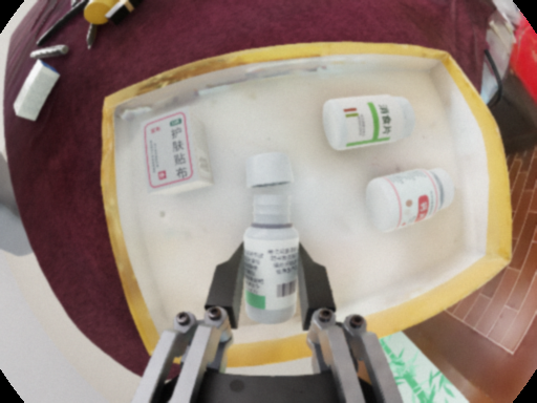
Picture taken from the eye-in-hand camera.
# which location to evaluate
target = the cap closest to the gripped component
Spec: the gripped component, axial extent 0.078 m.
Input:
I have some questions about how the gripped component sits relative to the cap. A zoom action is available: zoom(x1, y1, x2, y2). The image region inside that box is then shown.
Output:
zoom(160, 150, 350, 340)
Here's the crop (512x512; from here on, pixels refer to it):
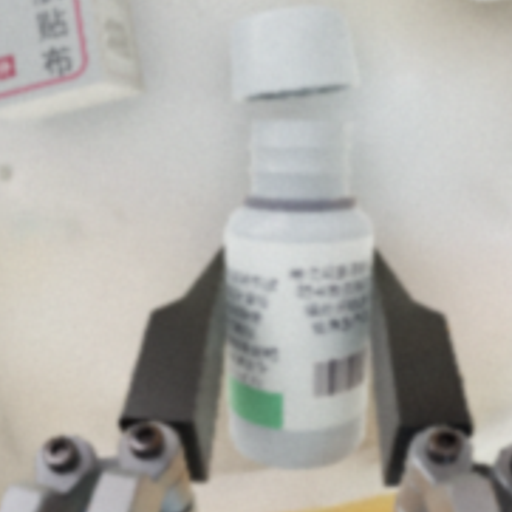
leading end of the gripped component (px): (300,121)
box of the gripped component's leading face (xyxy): [252, 120, 348, 122]
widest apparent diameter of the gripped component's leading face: 96 px
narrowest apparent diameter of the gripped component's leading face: 3 px
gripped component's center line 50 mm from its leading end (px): (298,338)
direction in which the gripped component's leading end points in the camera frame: [0.01, -1.00, 0.00]
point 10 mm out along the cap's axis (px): (302,137)
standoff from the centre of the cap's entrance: 6 mm
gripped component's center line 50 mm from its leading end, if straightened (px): (325,335)
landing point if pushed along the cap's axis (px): (296,92)
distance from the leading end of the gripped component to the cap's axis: 1 mm
